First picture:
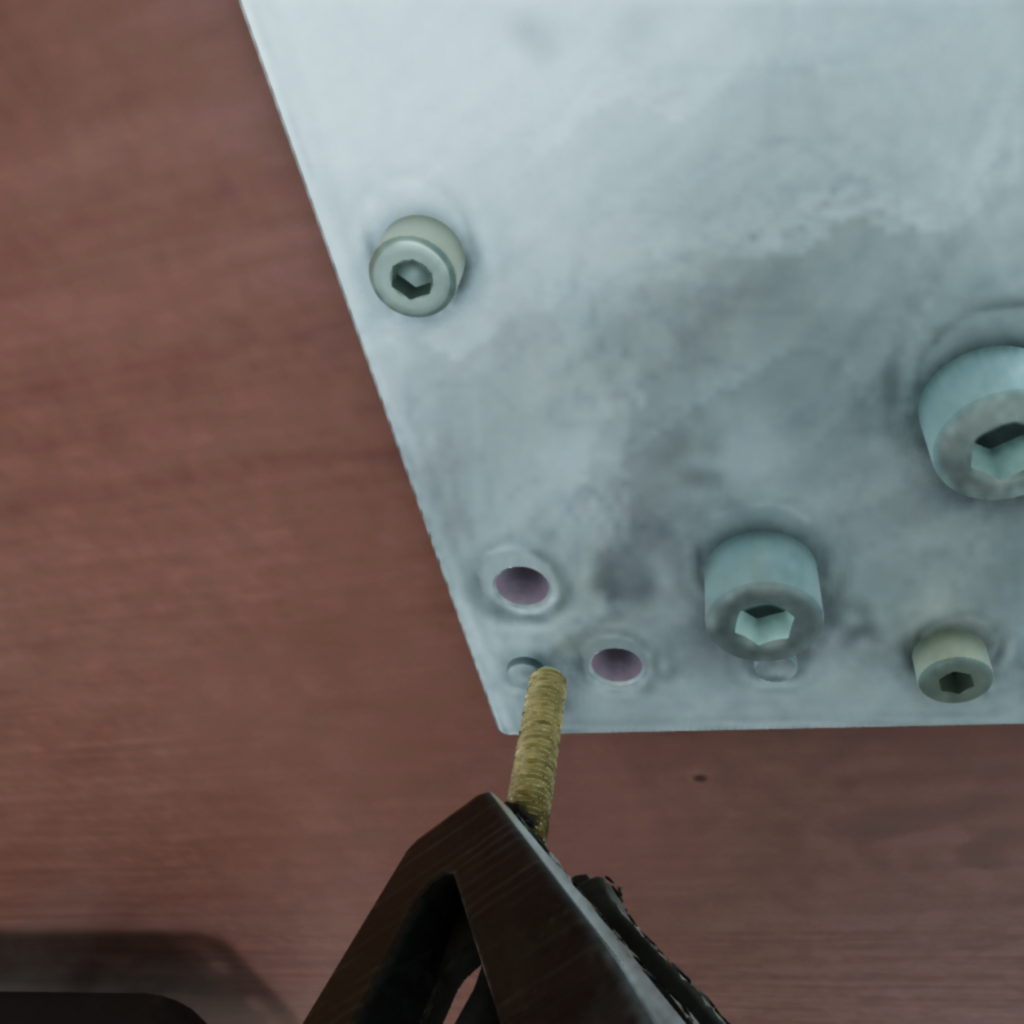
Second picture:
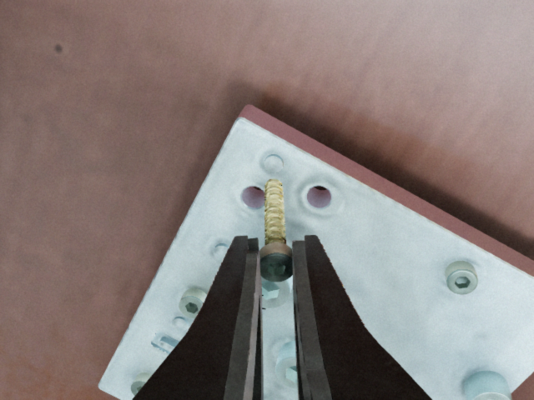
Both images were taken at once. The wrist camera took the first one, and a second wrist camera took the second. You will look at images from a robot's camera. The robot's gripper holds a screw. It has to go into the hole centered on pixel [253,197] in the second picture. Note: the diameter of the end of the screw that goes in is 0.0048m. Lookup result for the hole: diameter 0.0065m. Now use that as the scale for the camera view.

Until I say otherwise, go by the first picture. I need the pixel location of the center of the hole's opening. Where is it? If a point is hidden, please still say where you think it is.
(616, 667)
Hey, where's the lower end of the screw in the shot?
(548, 677)
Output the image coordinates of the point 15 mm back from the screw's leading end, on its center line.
(535, 760)
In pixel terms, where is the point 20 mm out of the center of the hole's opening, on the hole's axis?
(607, 802)
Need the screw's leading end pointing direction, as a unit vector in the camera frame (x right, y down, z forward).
[0.13, -0.48, 0.87]
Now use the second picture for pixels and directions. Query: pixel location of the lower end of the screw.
(273, 184)
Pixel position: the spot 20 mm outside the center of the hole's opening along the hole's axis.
(239, 232)
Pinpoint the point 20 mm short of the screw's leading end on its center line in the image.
(275, 229)
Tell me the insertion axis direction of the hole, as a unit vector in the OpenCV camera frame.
[0.15, -0.43, 0.89]
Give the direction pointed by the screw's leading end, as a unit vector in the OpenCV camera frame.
[-0.01, -0.55, 0.84]
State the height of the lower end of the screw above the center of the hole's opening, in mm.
4 mm
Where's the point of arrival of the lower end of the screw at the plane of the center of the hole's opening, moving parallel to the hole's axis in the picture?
(275, 178)
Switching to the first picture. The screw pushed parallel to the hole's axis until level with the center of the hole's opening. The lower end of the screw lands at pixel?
(551, 656)
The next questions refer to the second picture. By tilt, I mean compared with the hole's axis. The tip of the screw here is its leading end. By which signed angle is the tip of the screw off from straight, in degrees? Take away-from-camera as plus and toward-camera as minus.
-4°
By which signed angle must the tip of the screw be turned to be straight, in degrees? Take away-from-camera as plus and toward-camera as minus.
+4°
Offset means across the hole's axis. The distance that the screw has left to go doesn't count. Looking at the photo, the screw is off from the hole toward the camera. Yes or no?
Yes
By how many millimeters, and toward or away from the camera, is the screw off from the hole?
8 mm toward the camera.
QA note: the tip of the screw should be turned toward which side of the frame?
Right
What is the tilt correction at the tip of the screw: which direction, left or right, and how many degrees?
Right, 11°
